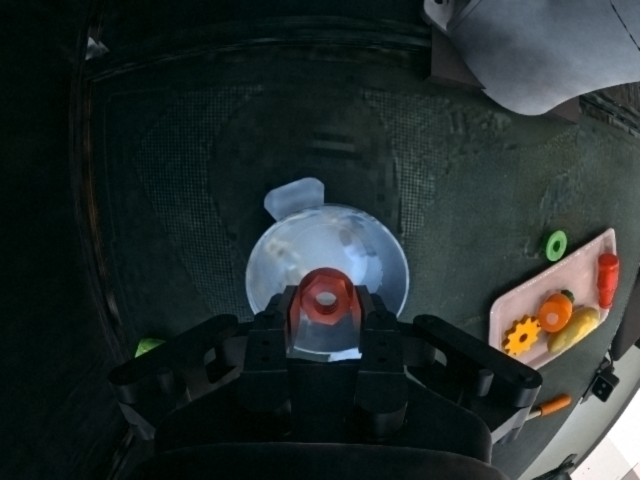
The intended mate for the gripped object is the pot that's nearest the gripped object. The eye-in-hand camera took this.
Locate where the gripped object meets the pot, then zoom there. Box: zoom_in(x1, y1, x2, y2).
zoom_in(190, 80, 490, 380)
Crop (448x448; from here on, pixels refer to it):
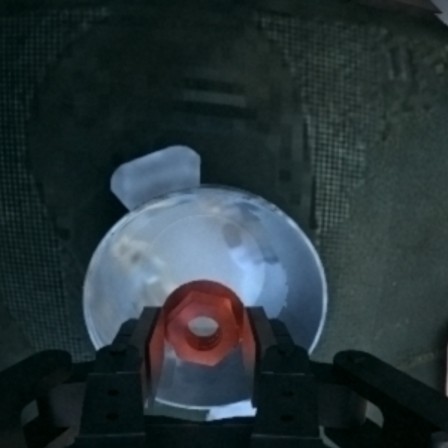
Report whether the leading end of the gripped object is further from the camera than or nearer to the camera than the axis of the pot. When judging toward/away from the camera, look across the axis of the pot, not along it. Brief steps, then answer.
Leading end at (203, 320), pot at (205, 312)
Gap along the axis ≈ 31.0 mm
Pushed straight in, it lands at (202, 289)
Its miss has a component of 23.7 px nearer to the camera
Scale that way ≈ 1.99 px/mm
Offset = 23.7 / 1.99 = 11.9 mm
=> Nearer
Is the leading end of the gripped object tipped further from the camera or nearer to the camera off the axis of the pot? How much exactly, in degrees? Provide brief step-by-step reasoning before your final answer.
Leading end at (203, 320)
10 mm back along its center line: (203, 330)
If it were straight, that would be at (203, 333)
The difference has a component of 2.5 px nearer to the camera
At about 2.4 px/mm, that's 2.5 / 2.4 = 1.0 mm
Its tail end leans asin(1.0 / 10) = 6° that way, so its leading end points further from the camera
=> Further, 6 degrees
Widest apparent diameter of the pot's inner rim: 236 px
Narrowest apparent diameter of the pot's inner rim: 212 px
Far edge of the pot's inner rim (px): (207, 407)
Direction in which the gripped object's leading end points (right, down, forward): [0.03, -0.18, 0.98]
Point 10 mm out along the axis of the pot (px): (205, 322)
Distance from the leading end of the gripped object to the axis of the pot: 12.0 mm
